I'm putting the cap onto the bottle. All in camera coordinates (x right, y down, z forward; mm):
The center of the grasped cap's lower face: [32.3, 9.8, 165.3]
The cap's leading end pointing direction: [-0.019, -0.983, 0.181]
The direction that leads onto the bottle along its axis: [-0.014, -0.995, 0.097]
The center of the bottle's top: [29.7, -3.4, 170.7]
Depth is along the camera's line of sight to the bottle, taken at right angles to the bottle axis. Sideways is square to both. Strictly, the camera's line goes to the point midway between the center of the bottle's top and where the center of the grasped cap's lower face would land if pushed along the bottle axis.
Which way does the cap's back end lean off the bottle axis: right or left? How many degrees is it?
right, 1°
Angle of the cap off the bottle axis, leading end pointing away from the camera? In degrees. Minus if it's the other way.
5
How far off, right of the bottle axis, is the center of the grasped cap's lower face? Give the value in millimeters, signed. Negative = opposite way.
3.1
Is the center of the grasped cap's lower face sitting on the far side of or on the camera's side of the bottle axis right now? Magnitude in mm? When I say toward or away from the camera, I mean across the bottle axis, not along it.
camera's side, 3.5 mm
